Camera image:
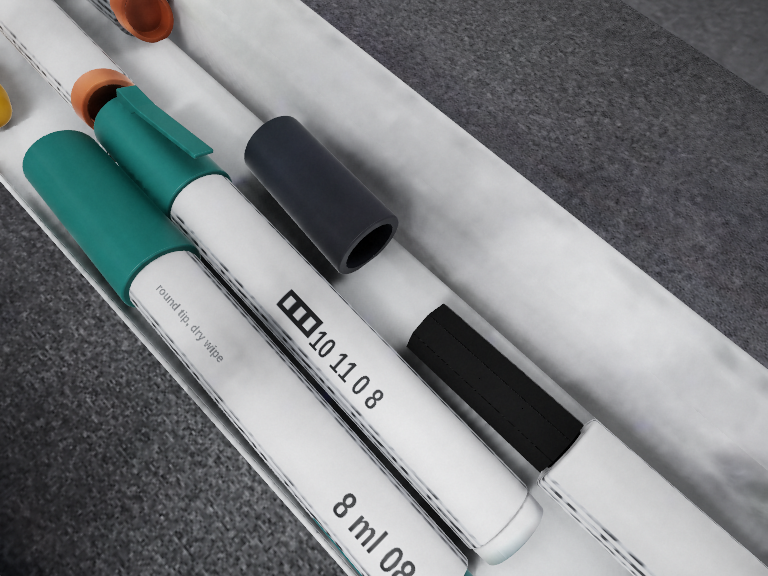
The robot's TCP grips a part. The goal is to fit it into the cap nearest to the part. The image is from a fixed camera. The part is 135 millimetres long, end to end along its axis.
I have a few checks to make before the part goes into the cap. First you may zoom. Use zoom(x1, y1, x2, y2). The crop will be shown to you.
zoom(250, 100, 640, 490)
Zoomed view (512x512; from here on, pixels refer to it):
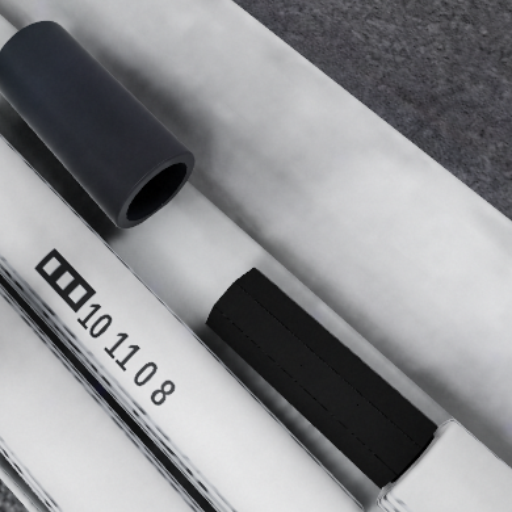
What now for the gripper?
Tilt the part's tail end 4.8° left and 6.0° away from the camera, pivoting on its leading end. Move the part 2.9 mm right and 4.1 mm away from the camera. Then guide it straight in.
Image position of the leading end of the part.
[233, 296]
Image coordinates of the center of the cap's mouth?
[155, 191]
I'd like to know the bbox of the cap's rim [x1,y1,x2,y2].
[125, 161, 186, 219]
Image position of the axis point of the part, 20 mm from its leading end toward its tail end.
[321, 376]
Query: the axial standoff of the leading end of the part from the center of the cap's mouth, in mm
25.5
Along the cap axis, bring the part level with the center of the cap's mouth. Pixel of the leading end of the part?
[139, 196]
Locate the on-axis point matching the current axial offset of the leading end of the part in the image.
[247, 288]
